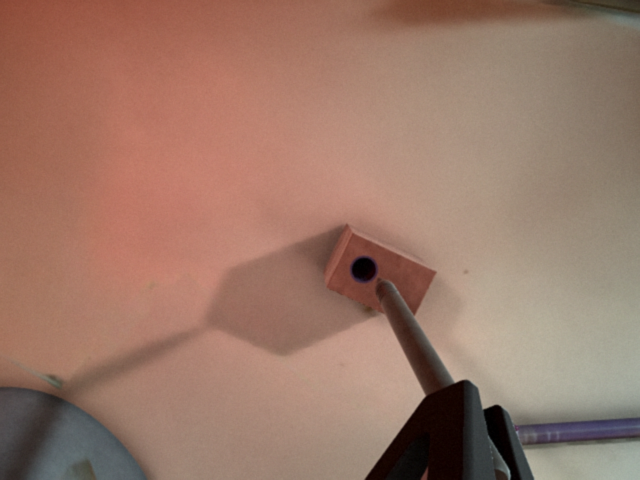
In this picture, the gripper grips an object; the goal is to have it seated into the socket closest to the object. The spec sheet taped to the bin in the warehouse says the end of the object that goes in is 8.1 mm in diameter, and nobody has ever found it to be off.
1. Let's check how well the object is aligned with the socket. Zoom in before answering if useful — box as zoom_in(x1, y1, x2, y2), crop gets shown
zoom_in(330, 210, 430, 310)
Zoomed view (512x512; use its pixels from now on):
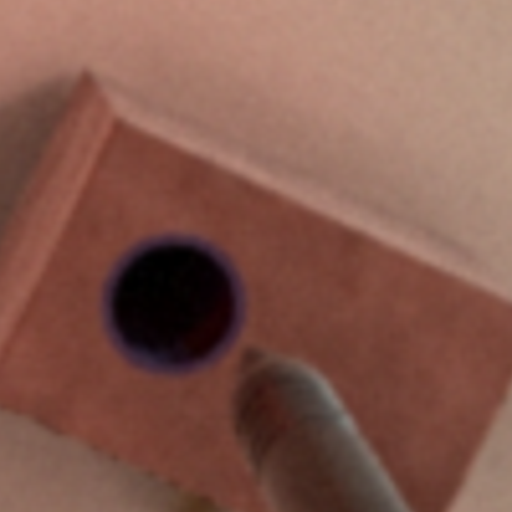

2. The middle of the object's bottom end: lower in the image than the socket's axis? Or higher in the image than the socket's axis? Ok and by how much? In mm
Lower, 2.2 mm

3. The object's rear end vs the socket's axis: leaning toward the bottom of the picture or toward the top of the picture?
Down

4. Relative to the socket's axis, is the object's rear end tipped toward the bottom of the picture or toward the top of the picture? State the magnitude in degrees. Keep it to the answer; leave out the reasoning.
Down, 4°

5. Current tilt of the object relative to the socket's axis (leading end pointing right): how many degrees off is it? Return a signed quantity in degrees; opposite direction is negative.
-1

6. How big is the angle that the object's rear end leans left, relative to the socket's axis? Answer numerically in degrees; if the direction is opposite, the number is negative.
-1

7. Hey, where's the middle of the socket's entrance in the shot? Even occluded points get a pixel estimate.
(173, 304)

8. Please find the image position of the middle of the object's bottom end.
(247, 349)

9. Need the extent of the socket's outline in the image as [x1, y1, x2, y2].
[112, 243, 235, 365]

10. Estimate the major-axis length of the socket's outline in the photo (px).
123 px

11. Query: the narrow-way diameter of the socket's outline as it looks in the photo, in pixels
119 px

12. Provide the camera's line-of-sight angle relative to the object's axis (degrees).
19°

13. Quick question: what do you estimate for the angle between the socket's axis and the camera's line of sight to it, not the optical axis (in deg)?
13°

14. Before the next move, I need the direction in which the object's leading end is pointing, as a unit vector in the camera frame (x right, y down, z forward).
[-0.06, -0.22, 0.97]

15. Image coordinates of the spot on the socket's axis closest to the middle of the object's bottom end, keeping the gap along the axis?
(184, 323)

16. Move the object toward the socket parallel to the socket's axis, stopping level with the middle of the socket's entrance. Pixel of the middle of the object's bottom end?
(234, 330)

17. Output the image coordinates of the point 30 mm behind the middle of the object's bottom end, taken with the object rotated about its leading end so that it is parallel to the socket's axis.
(304, 439)
